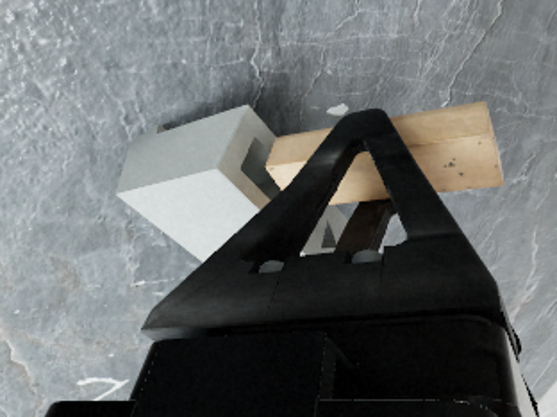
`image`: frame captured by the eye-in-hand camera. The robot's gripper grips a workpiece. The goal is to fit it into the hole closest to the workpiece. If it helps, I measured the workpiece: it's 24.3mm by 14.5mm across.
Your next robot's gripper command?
Swing the workpiece's tail end 4° toward the top of the picture and 6° to the near side, pivoting on its leading end. Move the workpiece 1.2 mm toward the top of the picture and 5.9 mm to the near side. Then slide it straight in.
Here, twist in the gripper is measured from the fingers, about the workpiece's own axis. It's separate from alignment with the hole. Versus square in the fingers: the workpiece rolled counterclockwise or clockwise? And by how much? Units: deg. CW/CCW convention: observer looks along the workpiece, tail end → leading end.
0°
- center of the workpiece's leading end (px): (285,173)
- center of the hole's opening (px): (268,173)
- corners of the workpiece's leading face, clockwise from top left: (275,136), (303,177), (294,209), (263,167)
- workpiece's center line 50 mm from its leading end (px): (416,154)
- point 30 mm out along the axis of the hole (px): (339,157)
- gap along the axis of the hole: 3.0 mm
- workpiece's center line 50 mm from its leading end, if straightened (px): (409,144)
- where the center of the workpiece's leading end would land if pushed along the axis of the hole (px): (278,174)
